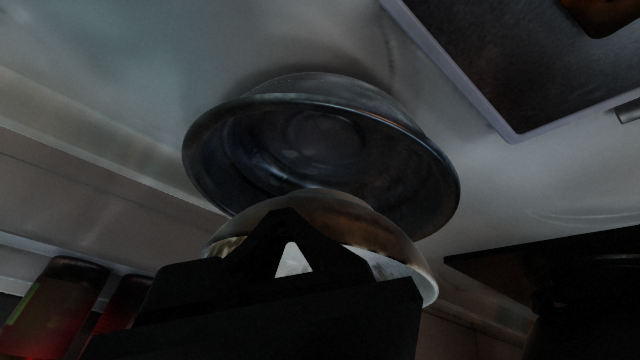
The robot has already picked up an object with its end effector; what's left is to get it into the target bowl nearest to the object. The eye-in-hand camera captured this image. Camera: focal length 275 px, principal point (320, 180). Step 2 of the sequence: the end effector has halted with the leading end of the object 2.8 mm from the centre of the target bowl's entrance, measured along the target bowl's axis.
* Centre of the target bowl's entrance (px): (314, 203)
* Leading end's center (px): (326, 216)
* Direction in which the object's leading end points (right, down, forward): [0.15, -0.80, 0.59]
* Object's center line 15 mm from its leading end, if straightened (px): (323, 232)
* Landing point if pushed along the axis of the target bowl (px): (326, 214)
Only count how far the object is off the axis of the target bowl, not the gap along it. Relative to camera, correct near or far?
Near
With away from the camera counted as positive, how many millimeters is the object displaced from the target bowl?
16.5 mm
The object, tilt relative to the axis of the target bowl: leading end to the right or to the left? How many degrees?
Left, 1 deg
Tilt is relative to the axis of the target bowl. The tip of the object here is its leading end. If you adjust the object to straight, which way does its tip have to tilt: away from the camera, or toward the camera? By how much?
Toward the camera, 3 degrees
